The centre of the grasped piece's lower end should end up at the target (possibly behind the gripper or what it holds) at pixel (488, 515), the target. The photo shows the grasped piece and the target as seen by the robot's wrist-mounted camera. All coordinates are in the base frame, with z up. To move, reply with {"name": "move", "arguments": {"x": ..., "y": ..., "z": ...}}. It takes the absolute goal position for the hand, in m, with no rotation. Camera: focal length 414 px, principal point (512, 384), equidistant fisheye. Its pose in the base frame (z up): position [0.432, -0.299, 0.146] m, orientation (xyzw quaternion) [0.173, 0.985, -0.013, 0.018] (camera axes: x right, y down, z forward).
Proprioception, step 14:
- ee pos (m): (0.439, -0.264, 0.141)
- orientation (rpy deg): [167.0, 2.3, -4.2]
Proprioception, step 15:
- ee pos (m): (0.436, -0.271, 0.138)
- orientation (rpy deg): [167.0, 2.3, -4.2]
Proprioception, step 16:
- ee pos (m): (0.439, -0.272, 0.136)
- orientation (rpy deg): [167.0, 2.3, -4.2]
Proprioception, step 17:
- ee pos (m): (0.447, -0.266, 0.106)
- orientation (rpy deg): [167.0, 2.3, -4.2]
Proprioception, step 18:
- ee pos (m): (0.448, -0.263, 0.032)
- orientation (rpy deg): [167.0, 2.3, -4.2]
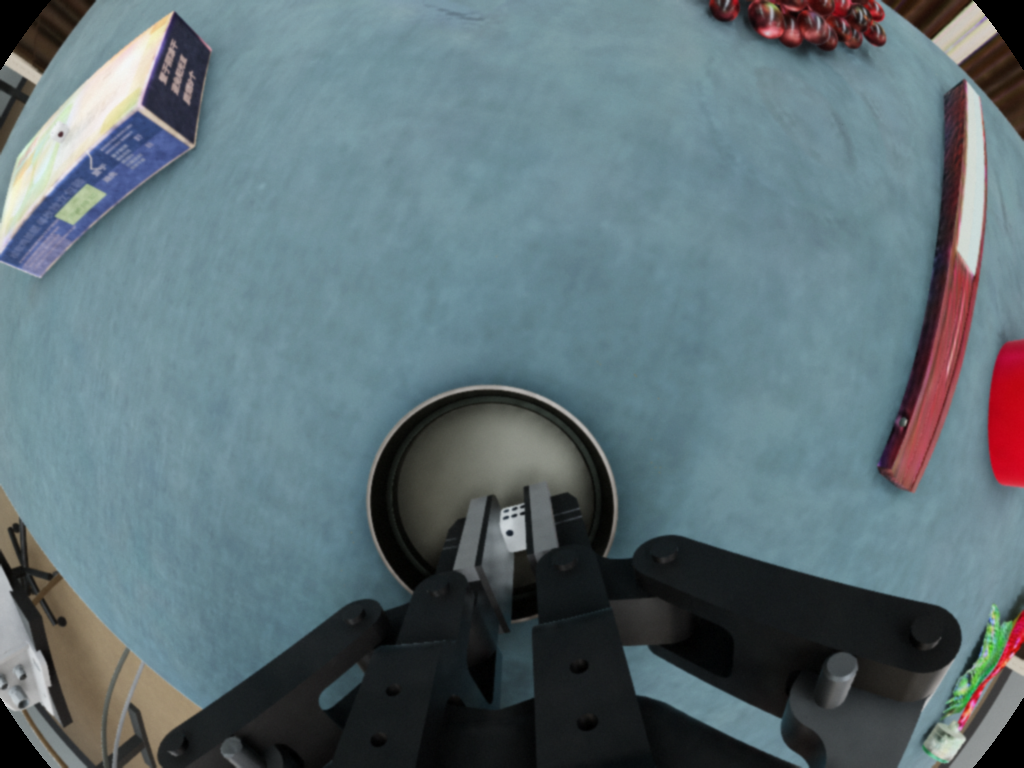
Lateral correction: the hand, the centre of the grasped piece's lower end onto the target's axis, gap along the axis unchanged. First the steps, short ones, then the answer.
Now at (0.448, -0.263, 0.032)
Move by (0.010, -0.003, 0.000)
x: 0.448 + 0.010 = 0.458
y: -0.263 - 0.003 = -0.266
z: 0.032 + 0.000 = 0.032
Final answer: {"name": "move", "arguments": {"x": 0.458, "y": -0.266, "z": 0.032}}
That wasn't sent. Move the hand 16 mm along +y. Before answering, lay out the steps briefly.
Now at (0.448, -0.263, 0.032)
Move by (0.000, 0.016, 0.000)
x: 0.448 + 0.000 = 0.448
y: -0.263 + 0.016 = -0.247
z: 0.032 + 0.000 = 0.032
Final answer: {"name": "move", "arguments": {"x": 0.448, "y": -0.247, "z": 0.032}}
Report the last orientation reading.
[167.0, 2.3, -4.2]
